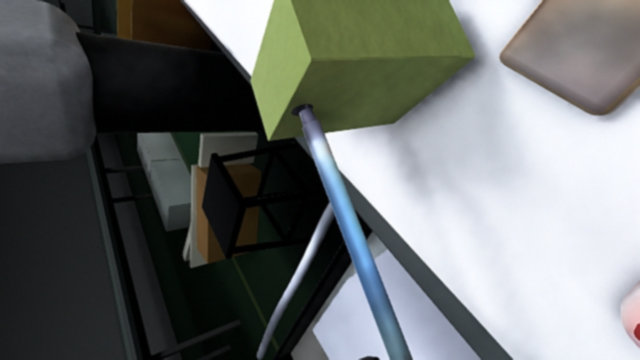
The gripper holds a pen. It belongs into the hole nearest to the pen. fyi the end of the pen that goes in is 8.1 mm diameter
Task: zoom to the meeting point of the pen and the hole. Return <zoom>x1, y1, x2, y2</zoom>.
<zoom>260, 60, 370, 170</zoom>
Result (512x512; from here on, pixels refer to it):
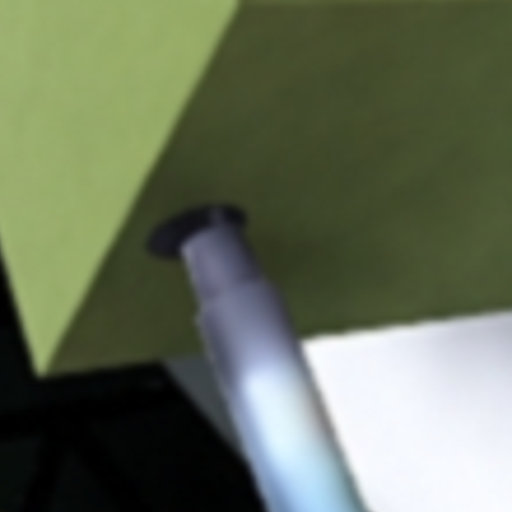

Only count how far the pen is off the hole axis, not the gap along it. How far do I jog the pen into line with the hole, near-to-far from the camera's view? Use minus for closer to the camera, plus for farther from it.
+4.4 mm

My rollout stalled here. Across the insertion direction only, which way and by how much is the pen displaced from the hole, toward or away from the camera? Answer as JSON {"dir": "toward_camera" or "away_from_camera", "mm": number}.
{"dir": "toward_camera", "mm": 4.4}

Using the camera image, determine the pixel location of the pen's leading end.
(212, 239)

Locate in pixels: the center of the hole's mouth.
(196, 232)

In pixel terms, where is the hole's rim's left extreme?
(152, 247)

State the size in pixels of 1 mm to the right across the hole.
10.6

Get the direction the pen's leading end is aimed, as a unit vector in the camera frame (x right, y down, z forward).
[-0.35, -0.92, 0.16]

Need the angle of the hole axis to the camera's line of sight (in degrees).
64.9 degrees

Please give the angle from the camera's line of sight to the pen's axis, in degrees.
68.1 degrees

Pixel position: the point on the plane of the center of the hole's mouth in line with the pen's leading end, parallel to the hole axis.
(202, 208)

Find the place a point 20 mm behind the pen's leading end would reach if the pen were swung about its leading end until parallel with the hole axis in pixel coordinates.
(279, 441)

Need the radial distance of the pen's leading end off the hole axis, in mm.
4.5 mm
